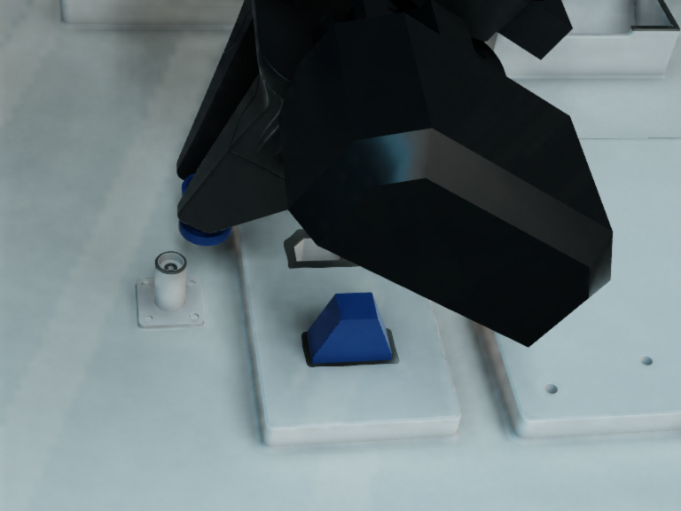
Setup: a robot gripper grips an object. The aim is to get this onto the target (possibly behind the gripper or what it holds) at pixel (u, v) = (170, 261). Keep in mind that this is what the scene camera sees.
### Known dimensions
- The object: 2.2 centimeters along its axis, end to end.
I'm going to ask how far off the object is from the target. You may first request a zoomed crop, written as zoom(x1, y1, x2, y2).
zoom(130, 160, 290, 320)
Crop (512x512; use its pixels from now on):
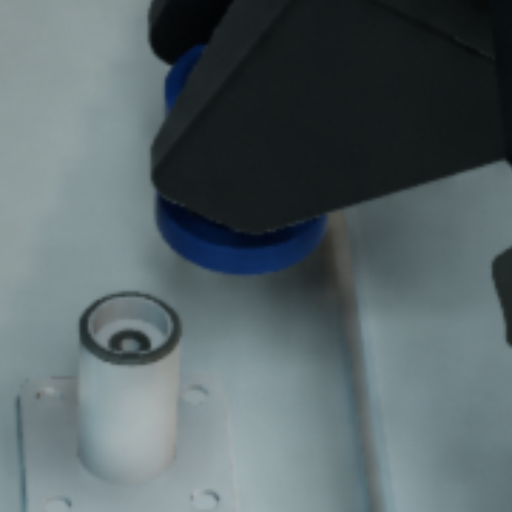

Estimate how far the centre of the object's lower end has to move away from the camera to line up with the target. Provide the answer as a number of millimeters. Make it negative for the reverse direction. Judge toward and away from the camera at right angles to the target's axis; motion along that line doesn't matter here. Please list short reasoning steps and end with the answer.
Lower end at [241, 218], target at [130, 325]
Gap along the axis ≈ 4.8 mm
Pushed straight on, it lands at [238, 259]
Its miss has a component of 70.4 px farther from the camera
Scale that way ≈ 8.4 px/mm
Offset = 70.4 / 8.4 = 8.4 mm
Final answer: -8.4

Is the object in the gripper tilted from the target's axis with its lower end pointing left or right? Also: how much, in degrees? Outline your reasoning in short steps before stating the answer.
Lower end at [241, 218]
10 mm back along its center line: [245, 130]
If it were straight, that would be at [245, 130]
The difference has a component of 0.4 px left
At about 12.31 px/mm, that's 0.4 / 12.31 = 0.0 mm
Its tail end leans asin(0.0 / 10) = 0° that way
Final answer: 0°
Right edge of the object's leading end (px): [329, 222]
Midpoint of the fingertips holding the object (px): [206, 146]
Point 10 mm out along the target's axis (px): [132, 238]
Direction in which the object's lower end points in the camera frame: [-0.11, 0.71, 0.70]
